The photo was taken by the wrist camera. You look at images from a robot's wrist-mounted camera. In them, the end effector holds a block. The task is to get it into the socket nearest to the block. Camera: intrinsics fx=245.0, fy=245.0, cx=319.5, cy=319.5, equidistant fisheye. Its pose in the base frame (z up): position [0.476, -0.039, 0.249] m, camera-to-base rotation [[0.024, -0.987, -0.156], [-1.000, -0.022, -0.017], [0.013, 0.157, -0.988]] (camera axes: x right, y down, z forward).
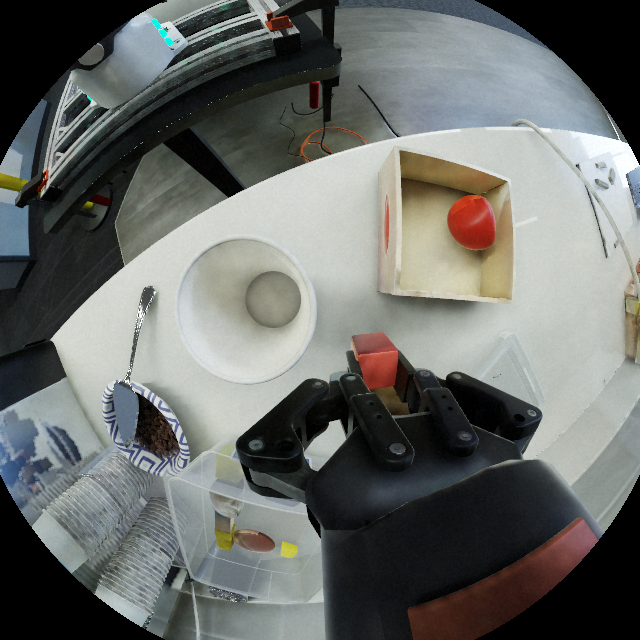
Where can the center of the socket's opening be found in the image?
(402, 388)
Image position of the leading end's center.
(372, 377)
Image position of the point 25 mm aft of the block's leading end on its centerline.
(373, 345)
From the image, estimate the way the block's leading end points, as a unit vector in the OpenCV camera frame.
[0.06, 0.96, 0.27]
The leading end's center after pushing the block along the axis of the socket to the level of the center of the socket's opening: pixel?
(370, 391)
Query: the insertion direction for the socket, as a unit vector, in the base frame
[-1.00, 0.00, 0.00]
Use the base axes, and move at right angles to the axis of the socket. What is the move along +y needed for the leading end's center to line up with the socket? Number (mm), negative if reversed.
-25
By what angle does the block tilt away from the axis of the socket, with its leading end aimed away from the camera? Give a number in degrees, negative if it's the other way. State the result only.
8
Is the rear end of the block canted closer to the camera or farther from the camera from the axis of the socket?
closer
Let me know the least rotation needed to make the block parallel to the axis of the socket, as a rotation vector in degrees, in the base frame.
[0, 7, -5]
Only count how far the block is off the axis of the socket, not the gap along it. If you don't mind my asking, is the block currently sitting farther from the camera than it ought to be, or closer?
closer
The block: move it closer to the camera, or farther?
Farther
